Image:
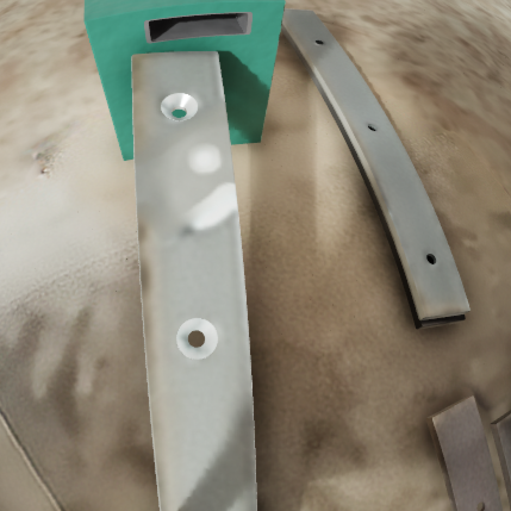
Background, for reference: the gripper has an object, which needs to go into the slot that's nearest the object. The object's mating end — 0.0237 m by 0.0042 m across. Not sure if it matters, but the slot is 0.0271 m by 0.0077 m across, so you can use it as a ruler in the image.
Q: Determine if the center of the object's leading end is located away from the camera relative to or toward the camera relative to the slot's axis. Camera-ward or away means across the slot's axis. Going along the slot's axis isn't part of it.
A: away
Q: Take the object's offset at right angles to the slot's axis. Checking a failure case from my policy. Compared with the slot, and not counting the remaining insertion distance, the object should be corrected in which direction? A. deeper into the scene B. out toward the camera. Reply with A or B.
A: B
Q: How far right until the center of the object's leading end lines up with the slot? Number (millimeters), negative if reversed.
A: 9
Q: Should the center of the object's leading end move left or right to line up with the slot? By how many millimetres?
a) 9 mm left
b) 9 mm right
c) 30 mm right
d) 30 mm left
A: b
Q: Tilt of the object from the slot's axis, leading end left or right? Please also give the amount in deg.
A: right, 8°
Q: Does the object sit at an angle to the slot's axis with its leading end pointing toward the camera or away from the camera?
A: toward
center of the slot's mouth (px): [199, 26]
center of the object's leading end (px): [174, 55]
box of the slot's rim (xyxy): [148, 12, 248, 42]
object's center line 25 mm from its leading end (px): [180, 123]
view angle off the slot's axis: 31°
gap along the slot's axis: 5 mm
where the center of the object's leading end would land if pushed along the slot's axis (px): [172, 47]
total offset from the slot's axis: 11 mm
